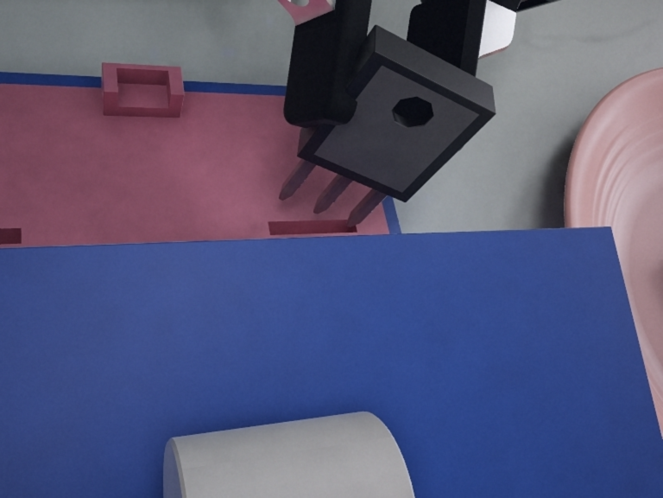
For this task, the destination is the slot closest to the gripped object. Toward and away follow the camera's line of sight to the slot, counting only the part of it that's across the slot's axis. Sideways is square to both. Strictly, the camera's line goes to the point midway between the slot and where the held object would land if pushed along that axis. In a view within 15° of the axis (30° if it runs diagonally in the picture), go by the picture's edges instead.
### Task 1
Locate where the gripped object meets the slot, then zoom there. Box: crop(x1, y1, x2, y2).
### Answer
crop(170, 0, 490, 320)
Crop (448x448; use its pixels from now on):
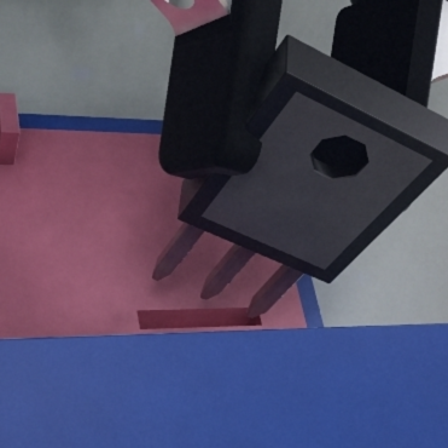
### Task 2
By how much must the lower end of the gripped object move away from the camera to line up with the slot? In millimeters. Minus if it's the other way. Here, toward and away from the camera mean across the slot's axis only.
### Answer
-1
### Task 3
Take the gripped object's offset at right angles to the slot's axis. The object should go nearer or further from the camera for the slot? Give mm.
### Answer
Nearer, 1 mm.
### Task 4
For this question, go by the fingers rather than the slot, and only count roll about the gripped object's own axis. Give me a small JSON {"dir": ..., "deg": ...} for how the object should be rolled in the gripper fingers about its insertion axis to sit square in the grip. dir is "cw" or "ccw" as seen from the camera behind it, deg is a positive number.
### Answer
{"dir": "ccw", "deg": 16}
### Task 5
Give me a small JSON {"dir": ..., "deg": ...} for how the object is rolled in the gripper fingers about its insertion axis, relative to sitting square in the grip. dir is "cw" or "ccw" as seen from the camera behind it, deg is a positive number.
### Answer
{"dir": "cw", "deg": 16}
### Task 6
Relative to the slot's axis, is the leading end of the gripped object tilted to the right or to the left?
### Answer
left
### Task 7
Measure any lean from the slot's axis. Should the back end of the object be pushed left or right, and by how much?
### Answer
Left, 7°
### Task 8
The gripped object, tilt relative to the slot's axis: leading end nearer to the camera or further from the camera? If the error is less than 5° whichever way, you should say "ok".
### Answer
nearer
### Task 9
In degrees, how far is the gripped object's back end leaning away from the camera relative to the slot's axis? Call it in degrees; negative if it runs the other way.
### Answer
11
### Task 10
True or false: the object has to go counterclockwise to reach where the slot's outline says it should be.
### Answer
True.
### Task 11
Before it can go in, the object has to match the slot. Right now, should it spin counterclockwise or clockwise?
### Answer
counterclockwise
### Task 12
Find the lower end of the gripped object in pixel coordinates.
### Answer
(203, 297)
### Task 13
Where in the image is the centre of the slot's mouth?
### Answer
(200, 318)
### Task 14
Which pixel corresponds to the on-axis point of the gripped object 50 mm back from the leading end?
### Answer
(358, 116)
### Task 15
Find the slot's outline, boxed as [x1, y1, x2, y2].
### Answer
[136, 307, 262, 329]
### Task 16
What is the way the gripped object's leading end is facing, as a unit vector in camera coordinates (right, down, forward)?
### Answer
[-0.48, 0.50, 0.72]
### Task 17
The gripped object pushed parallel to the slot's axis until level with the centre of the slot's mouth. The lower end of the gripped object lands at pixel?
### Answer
(195, 310)
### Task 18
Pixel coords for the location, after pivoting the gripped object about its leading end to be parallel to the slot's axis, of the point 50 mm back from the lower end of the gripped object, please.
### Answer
(302, 128)
